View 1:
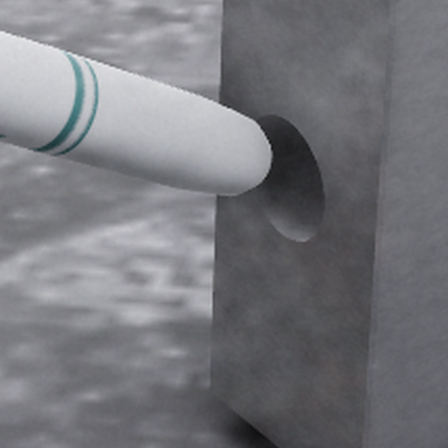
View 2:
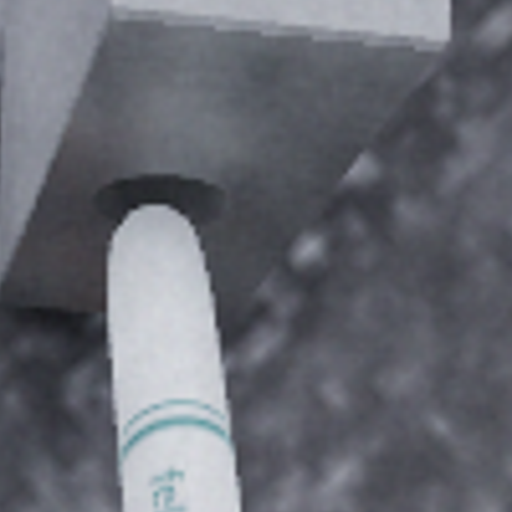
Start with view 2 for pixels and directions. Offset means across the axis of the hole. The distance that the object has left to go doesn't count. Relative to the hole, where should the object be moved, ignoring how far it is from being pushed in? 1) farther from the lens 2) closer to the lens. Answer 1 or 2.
1
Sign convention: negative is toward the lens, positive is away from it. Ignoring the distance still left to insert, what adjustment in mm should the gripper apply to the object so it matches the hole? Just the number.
2.6
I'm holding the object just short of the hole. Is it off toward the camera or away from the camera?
It's off toward the camera.
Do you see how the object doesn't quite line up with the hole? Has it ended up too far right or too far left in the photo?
It's ended up too far left.
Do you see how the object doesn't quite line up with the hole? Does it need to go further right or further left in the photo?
It needs to go further right.
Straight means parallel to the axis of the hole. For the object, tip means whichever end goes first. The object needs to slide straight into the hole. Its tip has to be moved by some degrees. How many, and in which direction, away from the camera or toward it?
30 degrees, toward the camera.
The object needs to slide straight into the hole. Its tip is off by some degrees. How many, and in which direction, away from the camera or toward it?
30 degrees, away from the camera.
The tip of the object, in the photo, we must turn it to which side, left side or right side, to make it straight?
right
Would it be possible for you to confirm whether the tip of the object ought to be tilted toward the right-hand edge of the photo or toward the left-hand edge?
It ought to be tilted toward the right-hand edge.
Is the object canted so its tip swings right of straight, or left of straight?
Left
